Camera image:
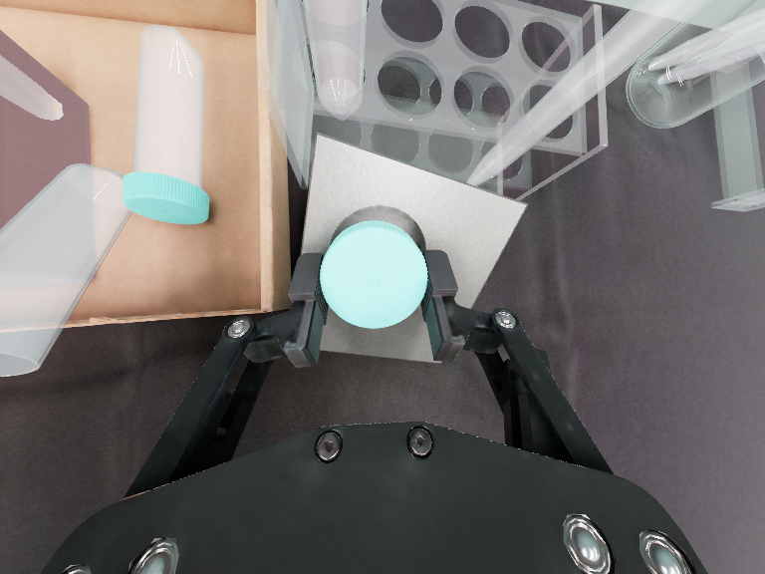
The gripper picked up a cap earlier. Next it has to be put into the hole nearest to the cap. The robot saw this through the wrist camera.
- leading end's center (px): (374, 270)
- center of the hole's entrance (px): (378, 256)
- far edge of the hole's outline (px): (389, 296)
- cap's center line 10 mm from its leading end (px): (374, 279)
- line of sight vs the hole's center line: 22°
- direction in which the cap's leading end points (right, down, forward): [-0.05, -0.35, 0.93]
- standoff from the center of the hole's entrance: 12.3 mm
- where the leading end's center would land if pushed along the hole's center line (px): (371, 258)
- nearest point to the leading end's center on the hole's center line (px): (382, 269)
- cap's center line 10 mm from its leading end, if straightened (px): (377, 283)
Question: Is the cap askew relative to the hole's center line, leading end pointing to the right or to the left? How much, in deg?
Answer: 3° right
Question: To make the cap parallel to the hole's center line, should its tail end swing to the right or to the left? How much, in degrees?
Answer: 3° right
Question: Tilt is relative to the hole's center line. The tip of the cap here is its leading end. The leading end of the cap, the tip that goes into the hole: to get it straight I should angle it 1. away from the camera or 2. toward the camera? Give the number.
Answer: 2
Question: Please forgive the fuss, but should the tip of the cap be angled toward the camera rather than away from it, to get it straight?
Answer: Yes
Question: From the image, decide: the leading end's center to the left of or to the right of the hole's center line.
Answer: left
